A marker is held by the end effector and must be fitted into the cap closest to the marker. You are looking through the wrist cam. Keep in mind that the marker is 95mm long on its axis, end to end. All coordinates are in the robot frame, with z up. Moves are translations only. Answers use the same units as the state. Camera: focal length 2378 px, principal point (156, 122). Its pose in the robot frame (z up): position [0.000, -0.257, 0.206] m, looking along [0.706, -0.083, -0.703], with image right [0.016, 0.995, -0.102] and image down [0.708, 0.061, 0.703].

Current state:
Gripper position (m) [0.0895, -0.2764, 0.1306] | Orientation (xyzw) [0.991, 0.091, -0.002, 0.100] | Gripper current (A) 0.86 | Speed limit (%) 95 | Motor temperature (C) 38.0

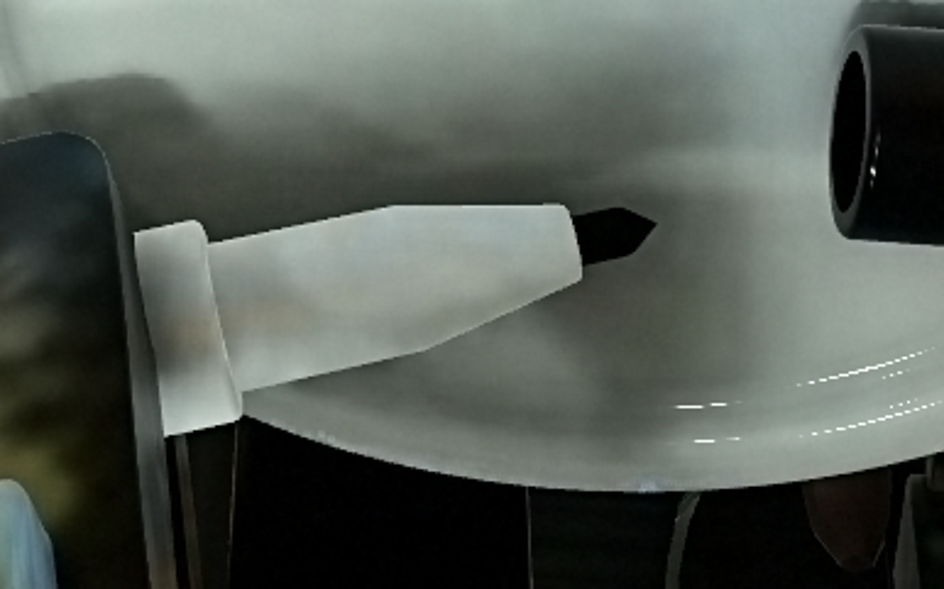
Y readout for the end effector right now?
-0.2764 m
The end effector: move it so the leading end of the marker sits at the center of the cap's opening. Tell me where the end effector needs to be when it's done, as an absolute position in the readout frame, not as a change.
[0.0841, -0.2684, 0.1292]
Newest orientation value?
[0.991, 0.091, -0.002, 0.100]
